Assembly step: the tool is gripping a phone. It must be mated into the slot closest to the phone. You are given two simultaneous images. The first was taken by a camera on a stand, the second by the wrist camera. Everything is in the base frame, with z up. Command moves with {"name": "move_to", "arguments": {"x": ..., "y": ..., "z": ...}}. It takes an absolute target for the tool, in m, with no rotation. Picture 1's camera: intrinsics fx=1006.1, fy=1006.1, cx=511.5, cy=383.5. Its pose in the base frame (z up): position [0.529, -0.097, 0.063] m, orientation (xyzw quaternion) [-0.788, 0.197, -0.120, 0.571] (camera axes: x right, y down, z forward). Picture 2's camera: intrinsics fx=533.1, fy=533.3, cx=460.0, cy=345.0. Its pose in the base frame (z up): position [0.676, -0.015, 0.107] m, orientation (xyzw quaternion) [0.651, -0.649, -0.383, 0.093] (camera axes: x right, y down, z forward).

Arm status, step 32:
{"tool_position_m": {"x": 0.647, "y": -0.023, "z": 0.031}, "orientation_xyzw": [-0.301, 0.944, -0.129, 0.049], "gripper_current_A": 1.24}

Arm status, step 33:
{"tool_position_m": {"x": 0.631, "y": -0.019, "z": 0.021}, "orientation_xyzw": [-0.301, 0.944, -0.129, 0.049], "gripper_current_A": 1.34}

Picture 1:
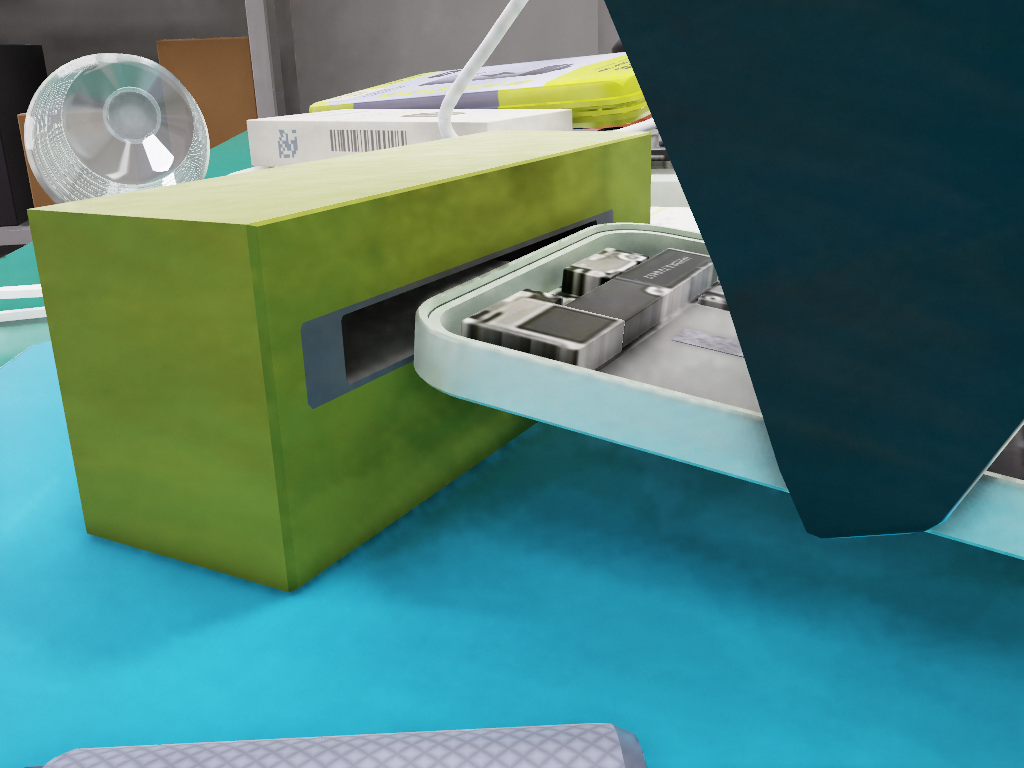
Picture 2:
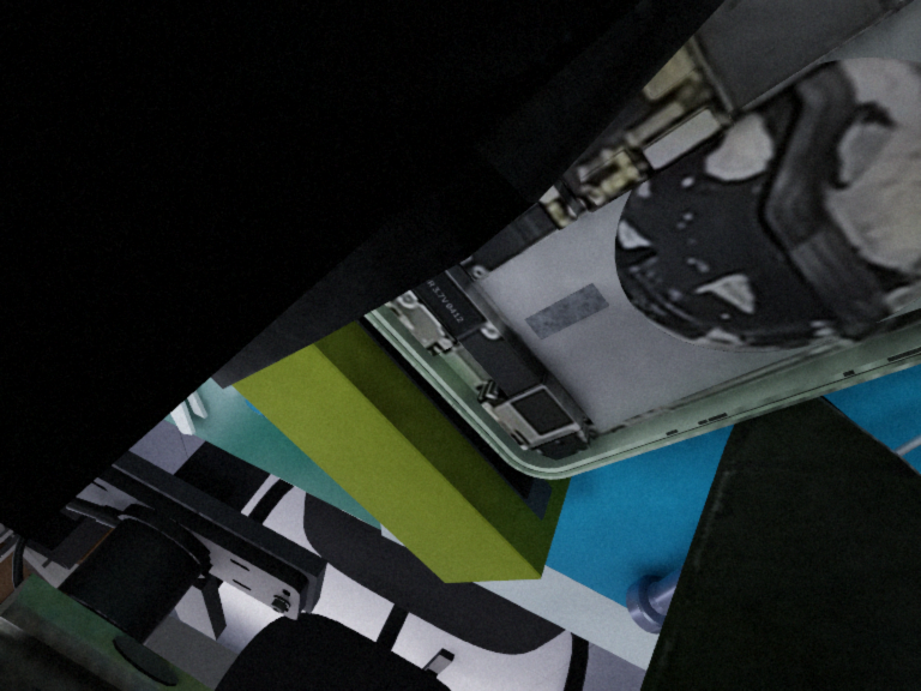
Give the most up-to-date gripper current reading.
1.34 A
